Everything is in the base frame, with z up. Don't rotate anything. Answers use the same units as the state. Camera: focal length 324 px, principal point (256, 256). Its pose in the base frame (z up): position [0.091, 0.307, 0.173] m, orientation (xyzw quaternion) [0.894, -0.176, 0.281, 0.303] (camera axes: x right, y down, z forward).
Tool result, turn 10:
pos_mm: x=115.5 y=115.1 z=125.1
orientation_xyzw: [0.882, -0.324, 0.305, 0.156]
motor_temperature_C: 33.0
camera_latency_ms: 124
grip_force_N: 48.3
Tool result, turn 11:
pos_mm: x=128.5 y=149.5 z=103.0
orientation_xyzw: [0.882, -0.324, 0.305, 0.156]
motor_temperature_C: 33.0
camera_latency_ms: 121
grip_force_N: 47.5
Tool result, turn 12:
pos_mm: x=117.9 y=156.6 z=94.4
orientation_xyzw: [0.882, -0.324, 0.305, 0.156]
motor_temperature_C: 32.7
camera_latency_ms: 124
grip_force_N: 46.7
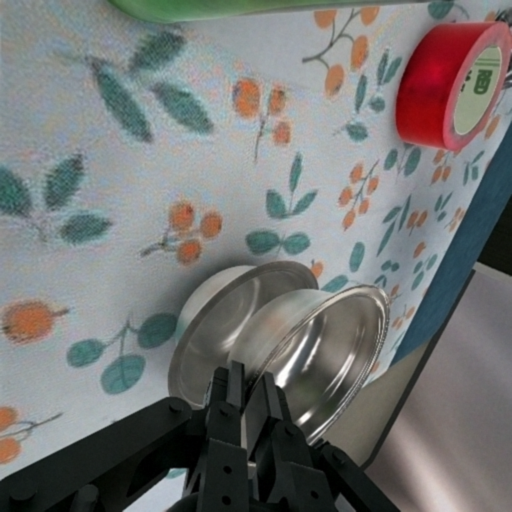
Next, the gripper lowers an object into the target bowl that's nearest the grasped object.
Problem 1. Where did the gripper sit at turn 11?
x=128.5 y=149.5 z=103.0
